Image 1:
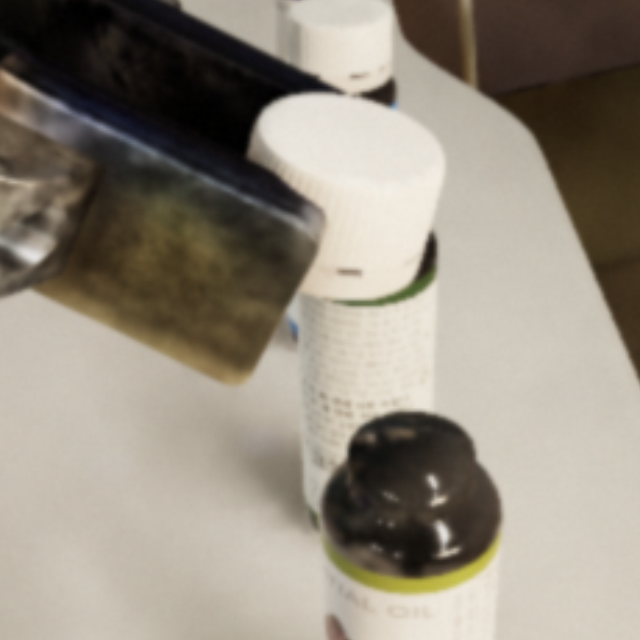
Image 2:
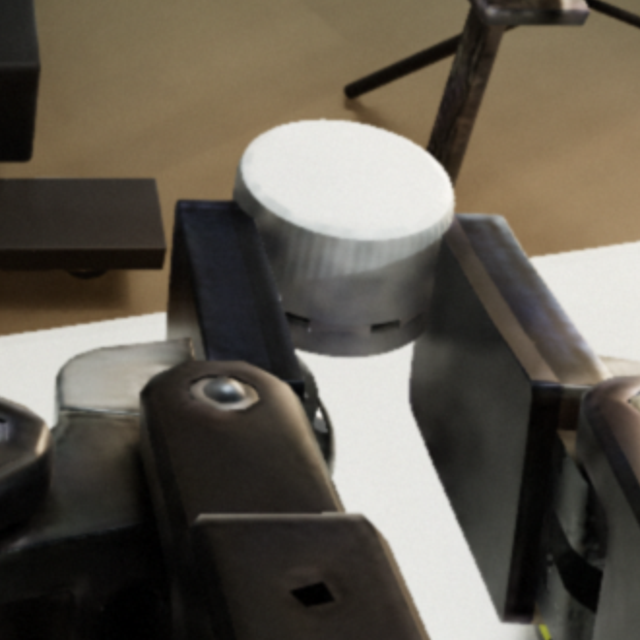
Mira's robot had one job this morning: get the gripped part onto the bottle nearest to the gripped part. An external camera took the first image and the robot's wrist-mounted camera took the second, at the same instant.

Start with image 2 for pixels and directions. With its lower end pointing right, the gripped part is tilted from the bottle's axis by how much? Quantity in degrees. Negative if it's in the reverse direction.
4.9
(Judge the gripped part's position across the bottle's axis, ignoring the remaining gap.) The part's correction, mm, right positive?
-5 mm
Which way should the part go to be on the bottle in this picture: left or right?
left
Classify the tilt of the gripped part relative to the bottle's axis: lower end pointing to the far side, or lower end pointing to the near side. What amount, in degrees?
11.4° to the near side
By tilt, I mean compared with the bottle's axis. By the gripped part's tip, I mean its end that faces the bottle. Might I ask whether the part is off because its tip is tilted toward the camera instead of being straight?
Yes
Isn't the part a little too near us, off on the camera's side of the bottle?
Yes
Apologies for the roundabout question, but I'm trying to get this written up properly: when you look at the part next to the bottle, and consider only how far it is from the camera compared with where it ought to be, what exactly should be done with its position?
Move it farther from the camera
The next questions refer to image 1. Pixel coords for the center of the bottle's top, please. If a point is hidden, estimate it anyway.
[411, 451]
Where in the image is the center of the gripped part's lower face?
[325, 244]
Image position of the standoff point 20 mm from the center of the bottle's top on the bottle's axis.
[414, 319]
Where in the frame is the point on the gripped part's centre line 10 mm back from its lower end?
[344, 167]
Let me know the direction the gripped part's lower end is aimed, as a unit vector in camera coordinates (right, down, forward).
[-0.28, 0.78, 0.56]
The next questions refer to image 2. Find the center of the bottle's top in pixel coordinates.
[250, 388]
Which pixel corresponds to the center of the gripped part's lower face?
[327, 288]
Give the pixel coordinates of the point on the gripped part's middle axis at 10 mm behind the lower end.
[341, 207]
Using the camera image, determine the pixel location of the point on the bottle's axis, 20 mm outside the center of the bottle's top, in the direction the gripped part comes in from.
[278, 278]
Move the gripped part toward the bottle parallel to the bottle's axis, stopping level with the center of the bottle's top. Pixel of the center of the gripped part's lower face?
[276, 462]
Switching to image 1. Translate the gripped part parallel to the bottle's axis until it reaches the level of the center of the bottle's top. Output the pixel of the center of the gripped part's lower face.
[330, 455]
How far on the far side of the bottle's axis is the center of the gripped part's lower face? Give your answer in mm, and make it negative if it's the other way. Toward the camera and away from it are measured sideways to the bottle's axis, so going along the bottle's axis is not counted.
-1
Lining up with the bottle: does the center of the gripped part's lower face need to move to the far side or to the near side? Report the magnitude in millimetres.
1 mm to the far side
